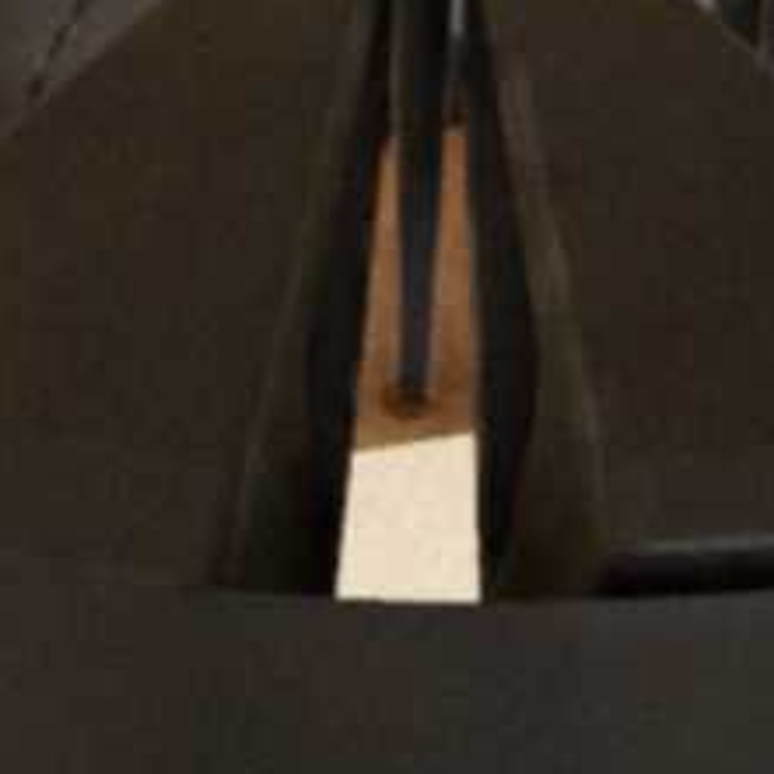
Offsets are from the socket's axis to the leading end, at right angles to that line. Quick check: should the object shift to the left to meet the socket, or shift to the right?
It should shift to the left.
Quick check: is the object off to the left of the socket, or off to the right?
It's off to the right.
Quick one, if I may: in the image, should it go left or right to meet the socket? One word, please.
left
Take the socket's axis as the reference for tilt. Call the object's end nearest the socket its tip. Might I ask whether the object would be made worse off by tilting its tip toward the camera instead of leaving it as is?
No
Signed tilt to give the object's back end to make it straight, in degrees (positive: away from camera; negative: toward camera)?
+4°
